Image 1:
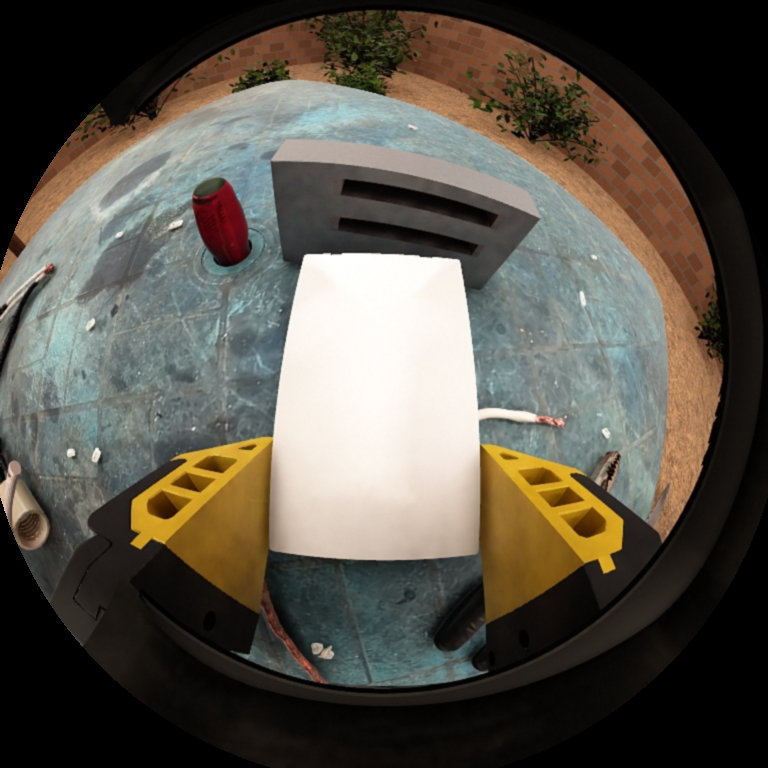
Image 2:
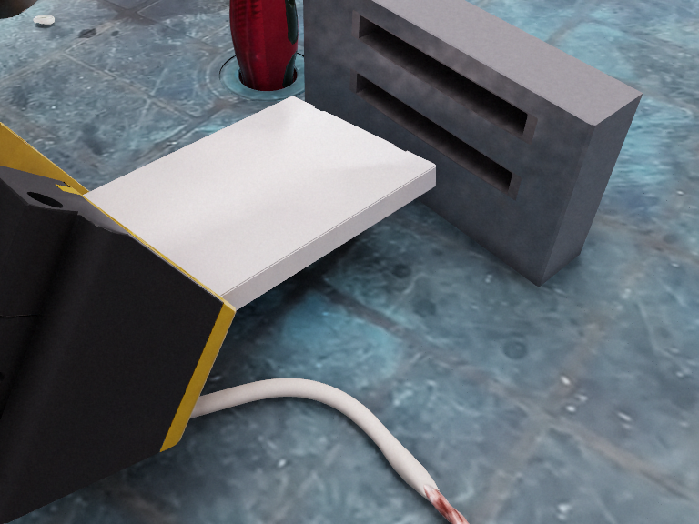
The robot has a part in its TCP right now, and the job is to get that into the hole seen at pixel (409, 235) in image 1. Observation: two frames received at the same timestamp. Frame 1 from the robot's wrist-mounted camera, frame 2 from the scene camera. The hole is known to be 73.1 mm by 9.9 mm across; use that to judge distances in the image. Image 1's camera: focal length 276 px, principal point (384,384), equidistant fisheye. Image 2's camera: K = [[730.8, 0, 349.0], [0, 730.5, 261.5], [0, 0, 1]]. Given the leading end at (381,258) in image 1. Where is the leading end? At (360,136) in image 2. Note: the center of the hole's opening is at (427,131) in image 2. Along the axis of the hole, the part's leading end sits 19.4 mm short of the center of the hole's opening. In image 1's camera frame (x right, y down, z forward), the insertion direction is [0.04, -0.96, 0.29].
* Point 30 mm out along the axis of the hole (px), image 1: (410,279)
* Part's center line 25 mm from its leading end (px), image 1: (380,301)
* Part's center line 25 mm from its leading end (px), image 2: (305,166)
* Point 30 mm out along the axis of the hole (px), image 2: (364,167)
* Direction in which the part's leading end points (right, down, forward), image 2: [0.73, -0.47, 0.50]
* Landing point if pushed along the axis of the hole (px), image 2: (400,114)
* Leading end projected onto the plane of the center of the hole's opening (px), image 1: (383,231)
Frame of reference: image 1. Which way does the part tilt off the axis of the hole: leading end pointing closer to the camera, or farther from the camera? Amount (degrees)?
1° farther
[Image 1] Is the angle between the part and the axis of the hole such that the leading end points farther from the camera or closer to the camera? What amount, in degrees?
1° farther
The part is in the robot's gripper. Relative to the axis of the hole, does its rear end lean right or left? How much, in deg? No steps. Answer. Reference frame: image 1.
1° right
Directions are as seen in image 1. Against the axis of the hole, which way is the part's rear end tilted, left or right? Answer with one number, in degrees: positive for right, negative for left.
+1
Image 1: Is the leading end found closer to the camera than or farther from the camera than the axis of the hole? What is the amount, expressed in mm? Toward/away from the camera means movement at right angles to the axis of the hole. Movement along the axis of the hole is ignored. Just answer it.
2.2 mm closer
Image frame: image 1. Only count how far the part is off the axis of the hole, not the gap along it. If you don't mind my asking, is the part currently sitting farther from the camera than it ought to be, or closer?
closer
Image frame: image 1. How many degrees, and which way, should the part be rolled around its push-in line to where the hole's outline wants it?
10° clockwise.
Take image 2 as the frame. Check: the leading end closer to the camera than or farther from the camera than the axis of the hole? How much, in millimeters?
9.3 mm farther
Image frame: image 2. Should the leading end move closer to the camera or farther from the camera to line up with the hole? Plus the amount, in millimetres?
9.3 mm closer
